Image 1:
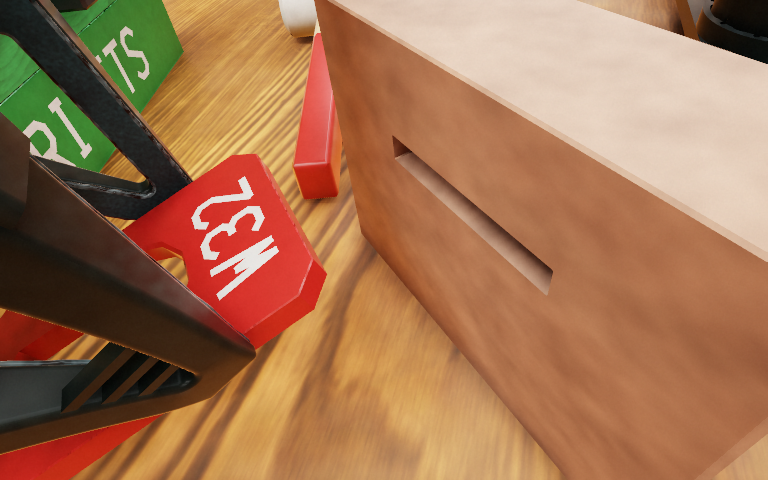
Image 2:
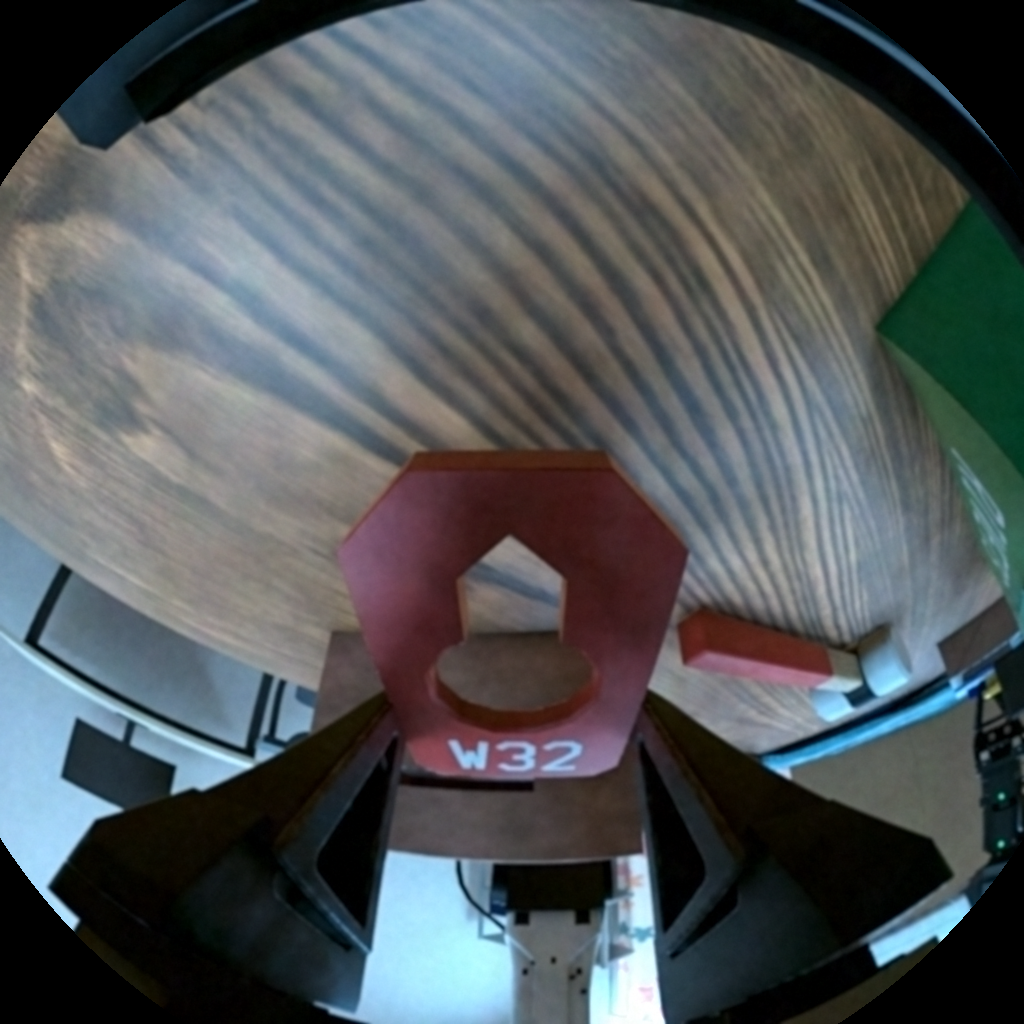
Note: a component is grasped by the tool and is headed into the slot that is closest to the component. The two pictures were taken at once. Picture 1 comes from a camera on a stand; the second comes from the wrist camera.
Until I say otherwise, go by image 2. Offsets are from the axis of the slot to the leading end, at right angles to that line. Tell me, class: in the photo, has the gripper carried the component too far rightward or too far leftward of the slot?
It has carried it too far rightward.
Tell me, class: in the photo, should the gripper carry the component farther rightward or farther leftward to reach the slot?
It should carry it farther leftward.
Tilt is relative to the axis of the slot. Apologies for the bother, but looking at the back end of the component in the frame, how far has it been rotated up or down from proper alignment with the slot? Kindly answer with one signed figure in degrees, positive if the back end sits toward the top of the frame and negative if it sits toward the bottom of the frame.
+17°
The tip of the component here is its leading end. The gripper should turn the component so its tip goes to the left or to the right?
So the tip goes to the right.
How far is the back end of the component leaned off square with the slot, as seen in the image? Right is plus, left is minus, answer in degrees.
4°
